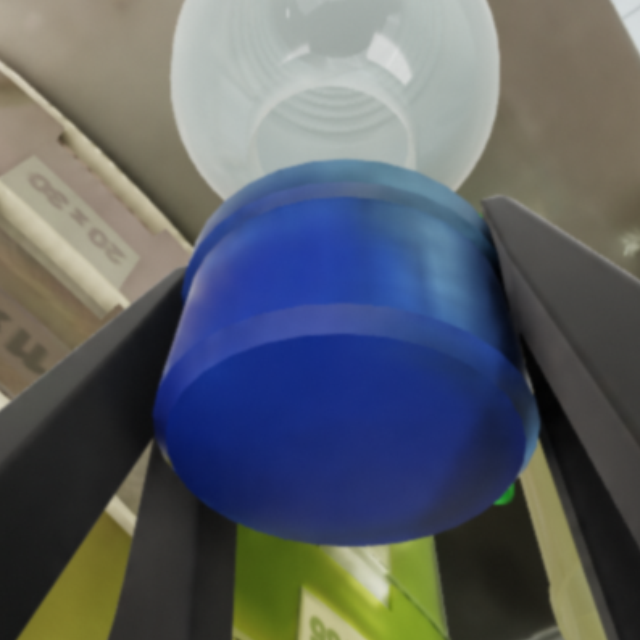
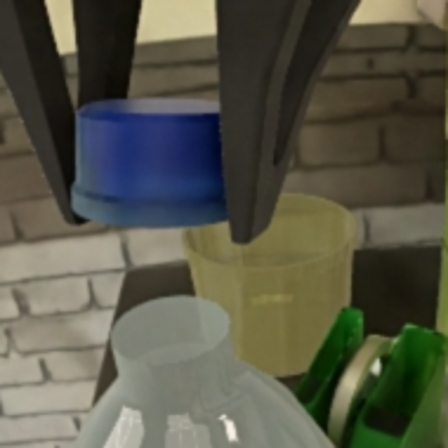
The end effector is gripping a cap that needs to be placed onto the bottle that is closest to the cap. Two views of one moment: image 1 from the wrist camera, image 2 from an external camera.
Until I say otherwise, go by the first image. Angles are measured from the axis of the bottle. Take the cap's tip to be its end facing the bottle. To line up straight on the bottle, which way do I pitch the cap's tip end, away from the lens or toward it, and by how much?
Away from the lens, 12°
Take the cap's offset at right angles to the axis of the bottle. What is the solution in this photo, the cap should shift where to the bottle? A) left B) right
A
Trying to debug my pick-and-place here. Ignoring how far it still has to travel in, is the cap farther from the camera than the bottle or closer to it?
Farther
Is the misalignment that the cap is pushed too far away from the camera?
Yes
